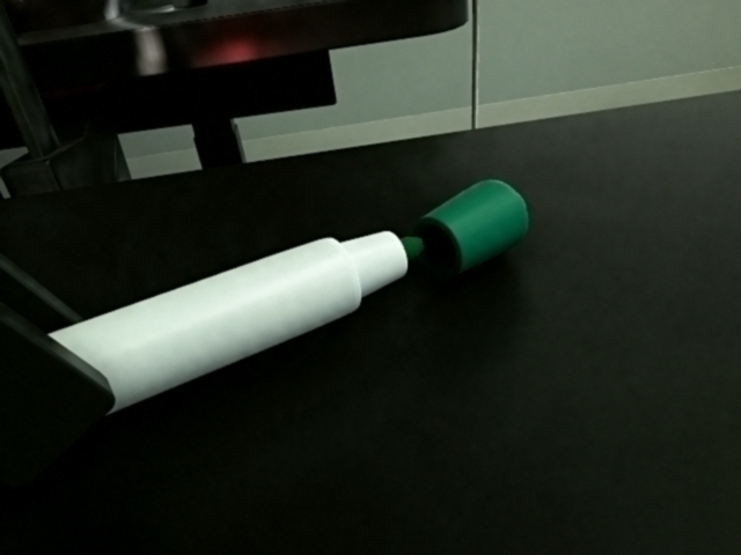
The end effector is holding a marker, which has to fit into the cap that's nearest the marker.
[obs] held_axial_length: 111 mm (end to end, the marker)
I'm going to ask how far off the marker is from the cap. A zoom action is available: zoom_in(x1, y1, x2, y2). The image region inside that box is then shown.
zoom_in(240, 110, 470, 340)
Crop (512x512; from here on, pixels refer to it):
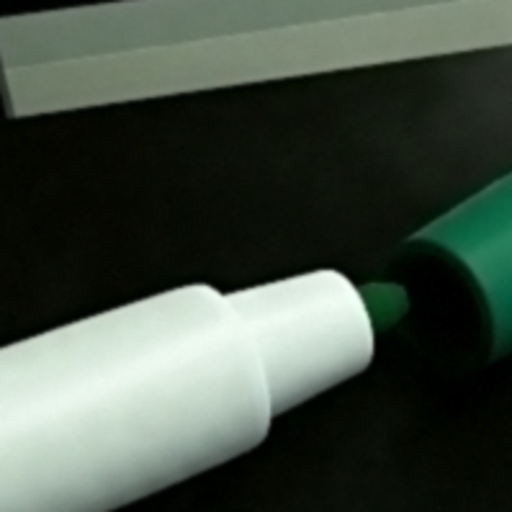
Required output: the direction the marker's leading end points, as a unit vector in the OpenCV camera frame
[0.86, -0.34, 0.39]
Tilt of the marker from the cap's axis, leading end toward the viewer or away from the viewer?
Toward
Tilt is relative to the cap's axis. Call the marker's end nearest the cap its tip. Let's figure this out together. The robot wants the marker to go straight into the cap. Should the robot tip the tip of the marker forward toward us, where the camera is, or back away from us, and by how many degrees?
Back away from us, 6.1 degrees.
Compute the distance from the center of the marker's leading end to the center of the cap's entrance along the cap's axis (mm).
3 mm
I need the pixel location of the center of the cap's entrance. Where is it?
[435, 309]
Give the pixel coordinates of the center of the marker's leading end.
[401, 298]
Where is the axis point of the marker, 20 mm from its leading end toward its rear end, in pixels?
[235, 361]
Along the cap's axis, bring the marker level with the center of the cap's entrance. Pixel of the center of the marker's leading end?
[419, 288]
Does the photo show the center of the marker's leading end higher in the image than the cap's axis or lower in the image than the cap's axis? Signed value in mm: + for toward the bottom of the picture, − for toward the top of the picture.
-3
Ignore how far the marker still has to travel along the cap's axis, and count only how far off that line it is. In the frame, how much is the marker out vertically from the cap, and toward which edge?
3 mm, toward the top edge
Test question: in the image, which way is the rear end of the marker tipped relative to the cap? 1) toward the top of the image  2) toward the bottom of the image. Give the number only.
1
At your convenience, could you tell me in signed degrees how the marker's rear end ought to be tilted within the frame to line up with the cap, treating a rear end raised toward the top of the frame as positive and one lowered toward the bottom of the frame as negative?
-7.1°
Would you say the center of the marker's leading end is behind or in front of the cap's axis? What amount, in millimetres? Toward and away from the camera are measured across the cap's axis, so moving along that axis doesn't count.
Behind, 1 mm
